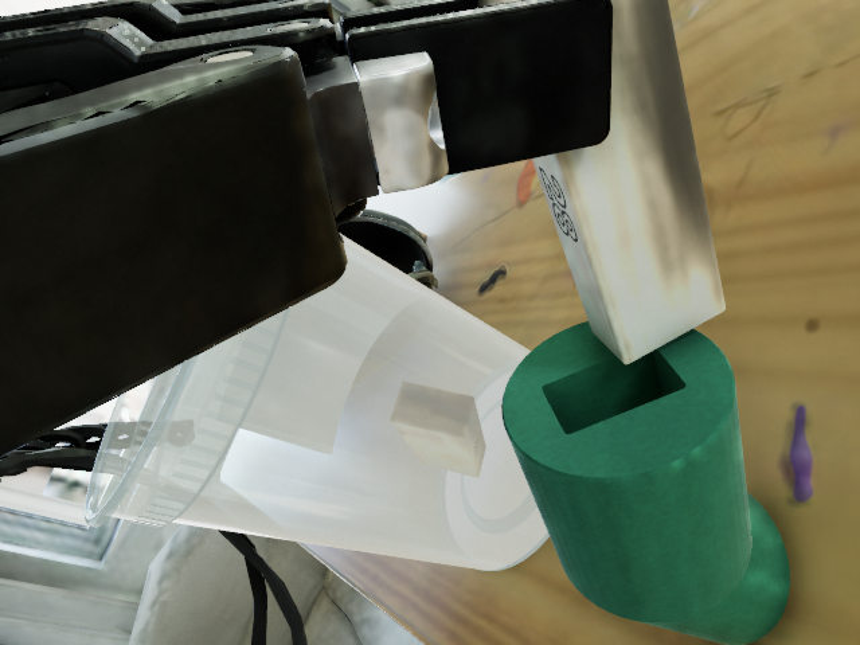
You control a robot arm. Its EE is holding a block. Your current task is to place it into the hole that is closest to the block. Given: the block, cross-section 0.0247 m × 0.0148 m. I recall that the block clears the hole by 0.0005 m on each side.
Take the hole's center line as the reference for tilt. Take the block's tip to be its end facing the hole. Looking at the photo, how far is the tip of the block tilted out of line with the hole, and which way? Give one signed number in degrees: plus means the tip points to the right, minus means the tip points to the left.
3°

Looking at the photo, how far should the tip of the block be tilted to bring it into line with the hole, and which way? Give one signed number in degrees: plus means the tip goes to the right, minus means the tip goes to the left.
-3°

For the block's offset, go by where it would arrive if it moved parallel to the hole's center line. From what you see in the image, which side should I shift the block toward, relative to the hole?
The left

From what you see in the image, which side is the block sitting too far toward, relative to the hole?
The right

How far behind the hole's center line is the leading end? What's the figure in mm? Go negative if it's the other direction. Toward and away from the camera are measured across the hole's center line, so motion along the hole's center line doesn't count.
15.6

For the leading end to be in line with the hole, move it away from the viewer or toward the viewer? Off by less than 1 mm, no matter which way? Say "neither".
toward
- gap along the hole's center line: 1.3 mm

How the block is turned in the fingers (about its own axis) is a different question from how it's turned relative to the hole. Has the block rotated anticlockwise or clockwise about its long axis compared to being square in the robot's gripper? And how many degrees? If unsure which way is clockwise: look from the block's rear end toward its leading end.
anticlockwise, 7°

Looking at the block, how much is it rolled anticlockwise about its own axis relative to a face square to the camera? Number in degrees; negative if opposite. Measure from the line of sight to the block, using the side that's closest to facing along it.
24
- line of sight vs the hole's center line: 46°
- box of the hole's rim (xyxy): [540, 341, 688, 435]
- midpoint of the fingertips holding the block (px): (578, 56)
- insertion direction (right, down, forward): [0.34, 0.76, 0.56]
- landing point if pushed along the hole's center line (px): (657, 326)
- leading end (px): (657, 322)
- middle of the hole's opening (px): (610, 386)
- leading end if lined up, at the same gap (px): (609, 382)
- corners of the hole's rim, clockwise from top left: (540, 386), (651, 341), (688, 386), (565, 435)

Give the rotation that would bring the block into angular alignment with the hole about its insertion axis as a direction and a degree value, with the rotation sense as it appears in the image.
clockwise 7 deg

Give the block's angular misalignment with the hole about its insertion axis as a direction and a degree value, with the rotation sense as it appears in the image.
anticlockwise 7 deg
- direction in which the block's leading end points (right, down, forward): [0.39, 0.73, 0.55]
